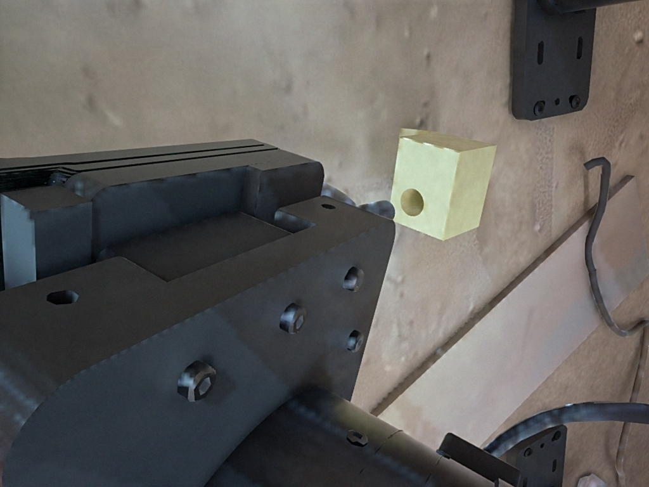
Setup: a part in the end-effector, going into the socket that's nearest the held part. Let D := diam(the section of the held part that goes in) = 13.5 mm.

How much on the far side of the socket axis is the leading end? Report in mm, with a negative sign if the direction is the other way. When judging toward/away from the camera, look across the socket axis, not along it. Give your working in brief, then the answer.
Leading end at (385, 211), socket at (411, 202)
Gap along the axis ≈ 22.4 mm
Pushed straight in, it lands at (411, 203)
Its miss has a component of 0.4 px to the far side
Scale that way ≈ 1.52 px/mm
Offset = 0.4 / 1.52 = 0.3 mm
Answer: 0.3
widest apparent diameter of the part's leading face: 23 px
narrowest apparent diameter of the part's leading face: 20 px
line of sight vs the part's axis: 31°
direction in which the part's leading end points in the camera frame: [0.59, -0.22, 0.78]
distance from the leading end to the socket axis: 0.8 mm
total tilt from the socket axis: 9°
